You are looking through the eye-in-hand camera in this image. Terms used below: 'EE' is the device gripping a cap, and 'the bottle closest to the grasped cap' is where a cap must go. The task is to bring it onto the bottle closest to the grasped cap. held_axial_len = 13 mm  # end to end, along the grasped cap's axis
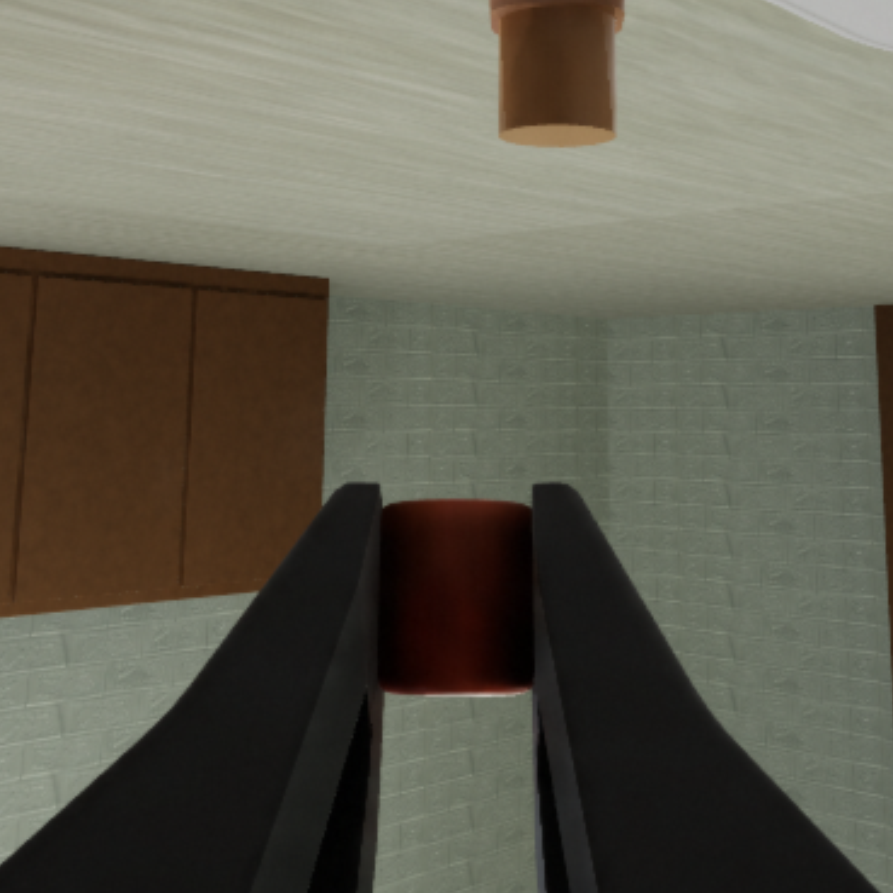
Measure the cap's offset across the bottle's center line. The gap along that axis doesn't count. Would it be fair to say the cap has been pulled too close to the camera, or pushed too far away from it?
pushed
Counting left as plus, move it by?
-7.6 mm
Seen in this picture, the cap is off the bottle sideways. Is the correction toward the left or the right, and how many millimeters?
Toward the right, 7.6 mm
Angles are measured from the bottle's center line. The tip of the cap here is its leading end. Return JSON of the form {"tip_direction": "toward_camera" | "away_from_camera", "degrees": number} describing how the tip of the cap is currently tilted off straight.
{"tip_direction": "away_from_camera", "degrees": 9}
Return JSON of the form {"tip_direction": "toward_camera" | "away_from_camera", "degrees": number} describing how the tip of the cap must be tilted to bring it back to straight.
{"tip_direction": "toward_camera", "degrees": 9}
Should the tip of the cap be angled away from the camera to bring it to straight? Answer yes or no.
no
